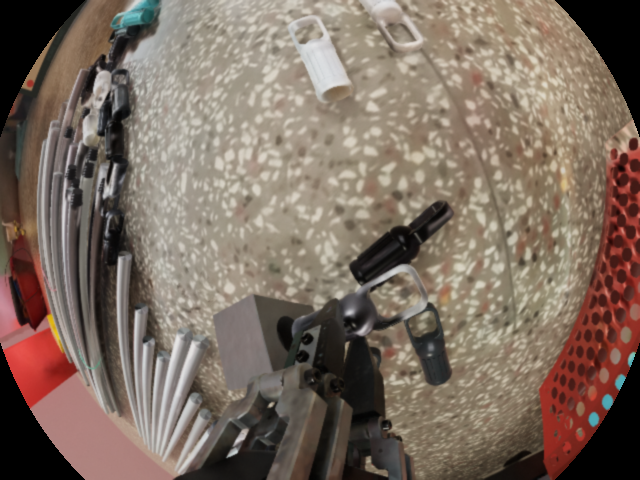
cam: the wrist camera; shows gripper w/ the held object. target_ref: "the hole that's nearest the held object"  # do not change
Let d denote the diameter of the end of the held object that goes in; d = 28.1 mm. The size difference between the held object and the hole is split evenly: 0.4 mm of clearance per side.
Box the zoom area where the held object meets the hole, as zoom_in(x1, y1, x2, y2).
zoom_in(220, 240, 460, 480)
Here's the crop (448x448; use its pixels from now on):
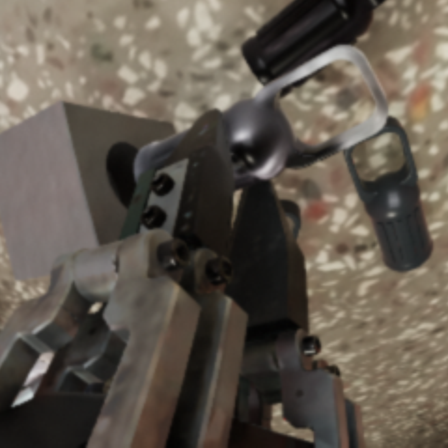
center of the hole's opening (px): [132, 177]
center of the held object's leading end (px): [159, 181]
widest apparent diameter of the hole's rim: 77 px
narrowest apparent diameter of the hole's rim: 43 px
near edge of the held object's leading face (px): [137, 190]
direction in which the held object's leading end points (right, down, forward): [-0.79, 0.51, 0.34]
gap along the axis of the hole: 8.6 mm
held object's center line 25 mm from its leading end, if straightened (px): [220, 156]
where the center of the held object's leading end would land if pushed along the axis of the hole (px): [140, 188]
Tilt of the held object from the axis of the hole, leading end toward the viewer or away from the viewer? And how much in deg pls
4.1 deg away
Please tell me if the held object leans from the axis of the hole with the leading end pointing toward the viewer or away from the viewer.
away
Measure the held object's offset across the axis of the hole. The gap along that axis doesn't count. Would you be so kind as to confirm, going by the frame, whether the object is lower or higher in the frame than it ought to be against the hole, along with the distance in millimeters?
Lower, 4.8 mm
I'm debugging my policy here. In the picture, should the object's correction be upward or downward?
Upward
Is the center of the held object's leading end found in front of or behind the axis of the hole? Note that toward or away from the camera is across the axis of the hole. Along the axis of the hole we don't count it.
behind
